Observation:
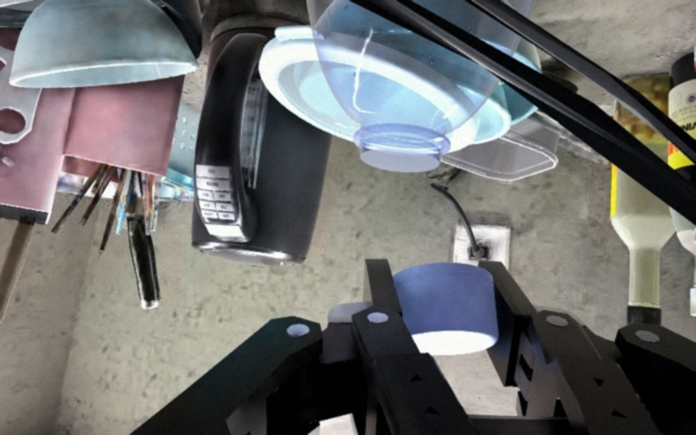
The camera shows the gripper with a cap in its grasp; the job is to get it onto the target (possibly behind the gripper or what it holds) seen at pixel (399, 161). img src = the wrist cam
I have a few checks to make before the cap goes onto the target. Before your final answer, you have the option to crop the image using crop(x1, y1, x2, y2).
crop(330, 110, 620, 400)
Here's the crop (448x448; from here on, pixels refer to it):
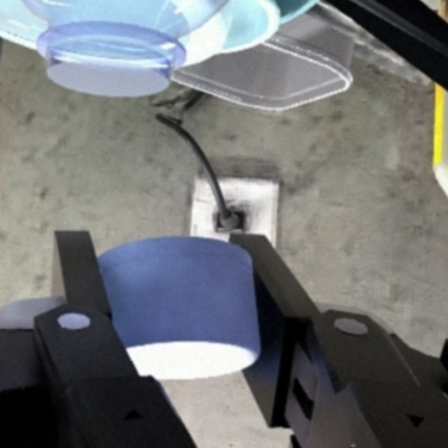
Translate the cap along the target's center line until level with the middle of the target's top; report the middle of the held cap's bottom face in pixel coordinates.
(186, 83)
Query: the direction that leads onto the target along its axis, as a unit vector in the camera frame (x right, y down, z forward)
[0.12, -0.98, 0.18]
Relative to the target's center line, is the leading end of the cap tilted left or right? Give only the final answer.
left
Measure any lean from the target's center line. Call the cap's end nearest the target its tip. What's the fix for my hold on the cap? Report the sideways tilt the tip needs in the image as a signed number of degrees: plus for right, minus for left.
8°
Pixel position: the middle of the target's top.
(107, 79)
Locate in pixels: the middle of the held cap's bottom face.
(170, 265)
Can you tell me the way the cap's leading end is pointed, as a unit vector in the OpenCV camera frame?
[0.01, -0.89, 0.46]
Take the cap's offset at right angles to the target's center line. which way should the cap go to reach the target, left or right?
left
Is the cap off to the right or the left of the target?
It's off to the right.
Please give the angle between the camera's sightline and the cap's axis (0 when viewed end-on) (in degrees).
70°
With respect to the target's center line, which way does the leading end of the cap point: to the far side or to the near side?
far side
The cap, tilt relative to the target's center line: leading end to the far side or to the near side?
far side
